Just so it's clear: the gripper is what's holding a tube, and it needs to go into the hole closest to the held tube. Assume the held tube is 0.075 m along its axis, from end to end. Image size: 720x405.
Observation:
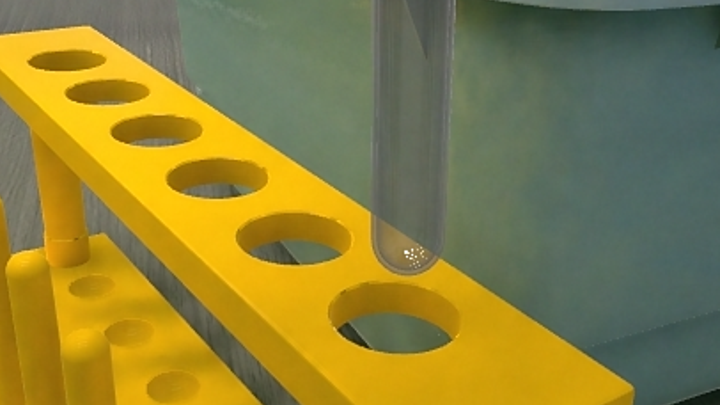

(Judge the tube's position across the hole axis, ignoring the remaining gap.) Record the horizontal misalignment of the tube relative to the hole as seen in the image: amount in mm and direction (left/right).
1.2 mm right
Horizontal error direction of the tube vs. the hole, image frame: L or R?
R
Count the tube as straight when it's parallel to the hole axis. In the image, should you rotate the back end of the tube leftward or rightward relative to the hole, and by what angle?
Rightward, 3°
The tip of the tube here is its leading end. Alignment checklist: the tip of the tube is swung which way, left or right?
right
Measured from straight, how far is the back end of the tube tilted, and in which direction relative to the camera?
6°, away from the camera
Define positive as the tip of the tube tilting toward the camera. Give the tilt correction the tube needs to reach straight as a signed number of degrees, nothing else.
-6
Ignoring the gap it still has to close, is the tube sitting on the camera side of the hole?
Yes
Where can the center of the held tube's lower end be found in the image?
(407, 273)
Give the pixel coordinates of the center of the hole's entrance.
(396, 314)
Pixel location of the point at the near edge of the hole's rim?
(392, 352)
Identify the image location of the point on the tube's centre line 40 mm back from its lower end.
(413, 13)
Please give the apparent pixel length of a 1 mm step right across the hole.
6.1
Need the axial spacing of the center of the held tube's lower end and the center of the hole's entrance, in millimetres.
9.0 mm
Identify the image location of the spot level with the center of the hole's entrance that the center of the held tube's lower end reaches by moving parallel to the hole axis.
(403, 320)
